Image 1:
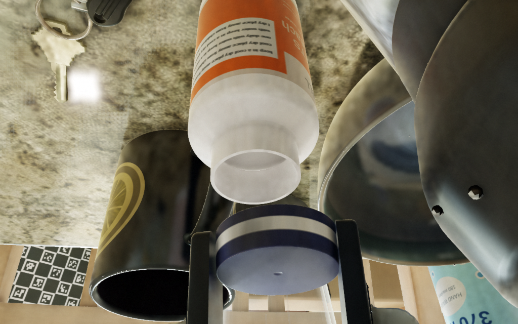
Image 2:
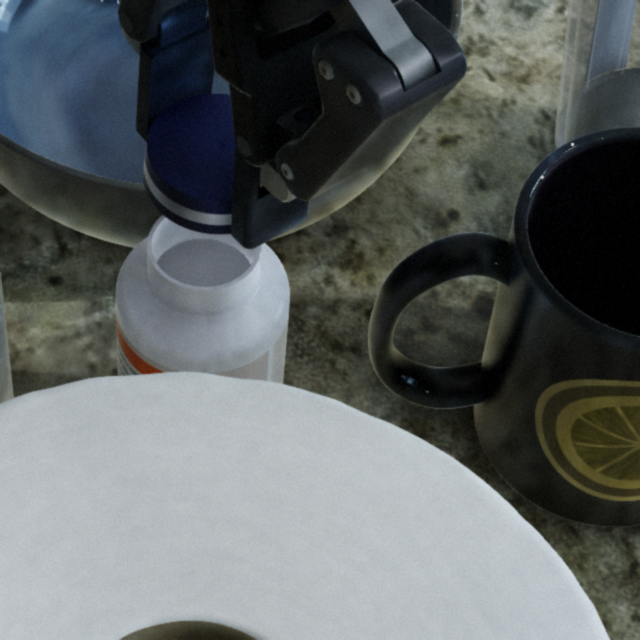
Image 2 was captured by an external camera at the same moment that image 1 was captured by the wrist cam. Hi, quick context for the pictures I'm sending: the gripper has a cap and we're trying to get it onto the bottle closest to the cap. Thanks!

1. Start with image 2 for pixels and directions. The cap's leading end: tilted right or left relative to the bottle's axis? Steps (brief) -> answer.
Leading end at (216, 178)
10 mm back along its center line: (218, 154)
If it were straight, that would be at (217, 154)
The difference has a component of 1.1 px right
At about 3.71 px/mm, that's 1.1 / 3.71 = 0.3 mm
Its tail end leans asin(0.3 / 10) = 2° that way, so its leading end points left
Final answer: Left

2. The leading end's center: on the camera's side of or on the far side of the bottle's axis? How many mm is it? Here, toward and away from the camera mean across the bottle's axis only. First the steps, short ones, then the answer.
Image 2: leading end at (216, 178), bottle at (204, 245)
Image 1: leading end at (275, 235), bottle at (255, 179)
Let g be the gap along the axis, d the offset away from image 2's camera, and s the offset to the right in image 2
s ≈ 2.8 mm
In image 2 it looks 18.3 mm out along the axis: 0.62 g + 0.78 d = 18.3
In image 1 it looks 5.9 mm across the axis (right is positive): 0.85 d - 0.53 s = 5.9
Solving: g = 18.6 mm, d = 8.7 mm
Final answer: Far side, 8.7 mm
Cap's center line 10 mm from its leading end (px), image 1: (277, 263)
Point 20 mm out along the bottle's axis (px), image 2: (205, 199)
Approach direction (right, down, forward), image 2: [-0.06, 0.59, 0.80]
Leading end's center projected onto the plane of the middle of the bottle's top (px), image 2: (215, 221)
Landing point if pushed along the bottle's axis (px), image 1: (272, 190)
